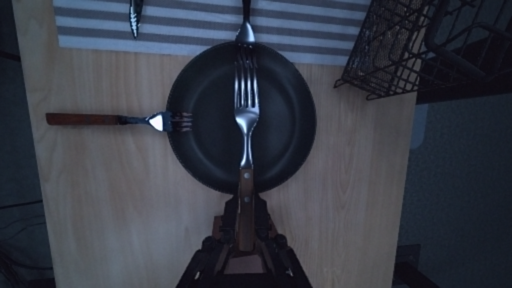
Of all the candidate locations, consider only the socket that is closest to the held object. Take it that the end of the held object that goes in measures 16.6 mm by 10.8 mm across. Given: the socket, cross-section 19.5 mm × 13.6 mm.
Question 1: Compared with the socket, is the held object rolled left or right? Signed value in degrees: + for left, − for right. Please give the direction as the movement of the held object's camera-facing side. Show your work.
Across its leading end, its midline runs from (239, 247) to (253, 248)
Matched to the socket, that would run from (239, 249) to (253, 247)
So it's rolled about 13° left
So: 13
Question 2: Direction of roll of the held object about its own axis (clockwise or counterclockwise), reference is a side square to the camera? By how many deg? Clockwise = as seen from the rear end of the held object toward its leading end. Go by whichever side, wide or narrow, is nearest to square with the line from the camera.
Clockwise, 6 degrees
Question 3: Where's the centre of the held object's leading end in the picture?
(246, 248)
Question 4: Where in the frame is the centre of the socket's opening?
(247, 246)
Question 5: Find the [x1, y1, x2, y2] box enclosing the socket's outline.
[239, 242, 255, 252]
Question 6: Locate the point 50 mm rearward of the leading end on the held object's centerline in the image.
(246, 208)
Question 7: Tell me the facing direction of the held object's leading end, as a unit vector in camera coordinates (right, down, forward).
[-0.01, 0.99, 0.12]
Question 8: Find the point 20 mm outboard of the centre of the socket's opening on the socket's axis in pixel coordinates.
(247, 231)
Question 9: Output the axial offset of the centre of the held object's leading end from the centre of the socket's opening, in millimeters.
1.2 mm
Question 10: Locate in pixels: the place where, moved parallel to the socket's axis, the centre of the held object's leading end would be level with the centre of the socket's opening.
(246, 249)
